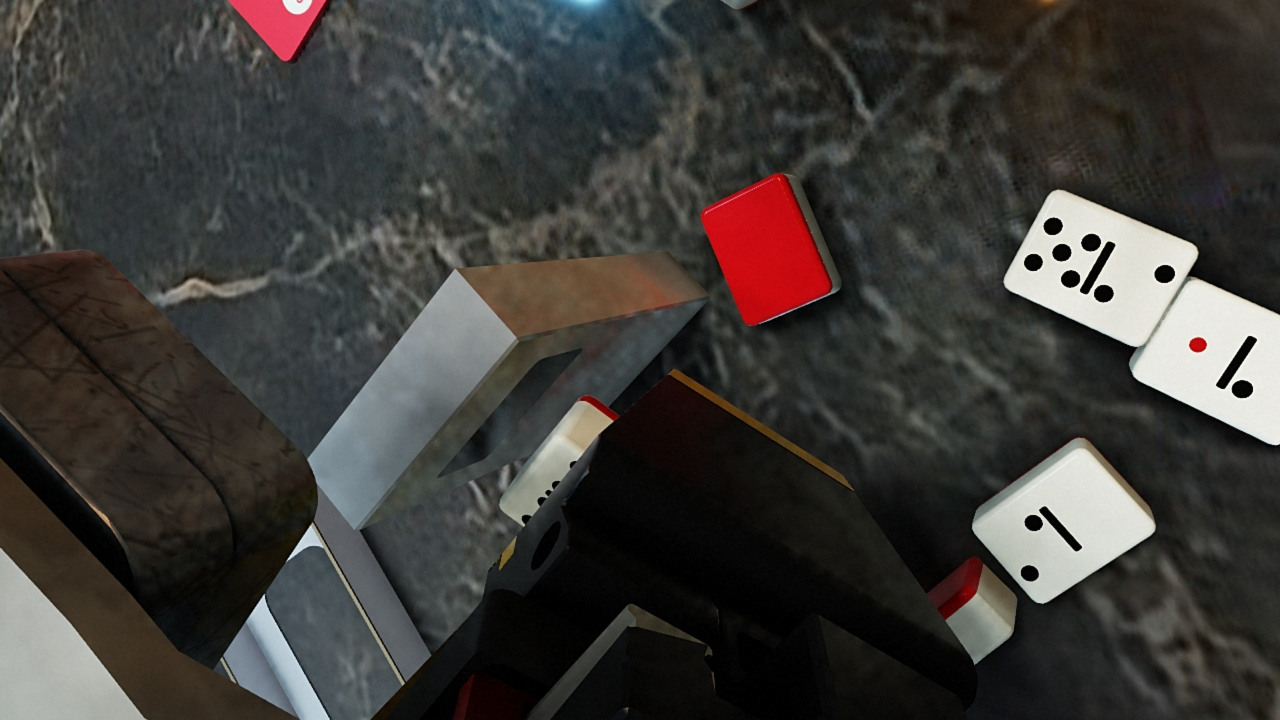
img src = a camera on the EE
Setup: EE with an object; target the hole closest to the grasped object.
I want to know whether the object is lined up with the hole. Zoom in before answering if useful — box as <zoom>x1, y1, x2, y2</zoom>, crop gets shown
<zoom>380, 270, 680, 570</zoom>
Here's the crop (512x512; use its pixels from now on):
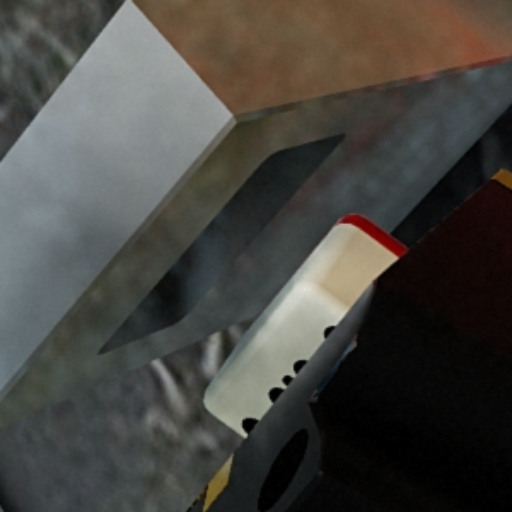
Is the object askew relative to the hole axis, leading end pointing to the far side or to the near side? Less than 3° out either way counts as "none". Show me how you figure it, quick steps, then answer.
If it were straight, the object would be seen about 79° from end-on
It's seen about 93° from end-on
Its tail end leans 93 - 79 = 14° to the far side, so its leading end points to the near side
So: Near side
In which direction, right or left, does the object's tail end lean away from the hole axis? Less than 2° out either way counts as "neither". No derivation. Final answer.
Right
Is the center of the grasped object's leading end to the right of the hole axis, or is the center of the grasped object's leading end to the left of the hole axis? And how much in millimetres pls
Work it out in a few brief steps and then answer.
Leading end at x=270, y=306, hole at x=222, y=244
Gap along the axis ≈ 9.0 mm
Pushed straight in, it lands at x=218, y=246
Its miss has a component of 4.4 px left
Scale that way ≈ 9.07 px/mm
Offset = 4.4 / 9.07 = 0.5 mm
So: 0.5 mm left
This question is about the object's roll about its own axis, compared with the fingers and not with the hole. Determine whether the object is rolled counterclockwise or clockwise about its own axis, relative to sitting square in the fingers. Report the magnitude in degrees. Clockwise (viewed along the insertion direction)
21° counterclockwise
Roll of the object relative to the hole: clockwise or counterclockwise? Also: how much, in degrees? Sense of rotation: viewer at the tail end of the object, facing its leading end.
21° counterclockwise
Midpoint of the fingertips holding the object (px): x=405, y=398
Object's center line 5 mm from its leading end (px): x=307, y=333
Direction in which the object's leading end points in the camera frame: [-0.80, -0.60, -0.08]
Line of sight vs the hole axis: 76°
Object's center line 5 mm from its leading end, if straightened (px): x=300, y=340
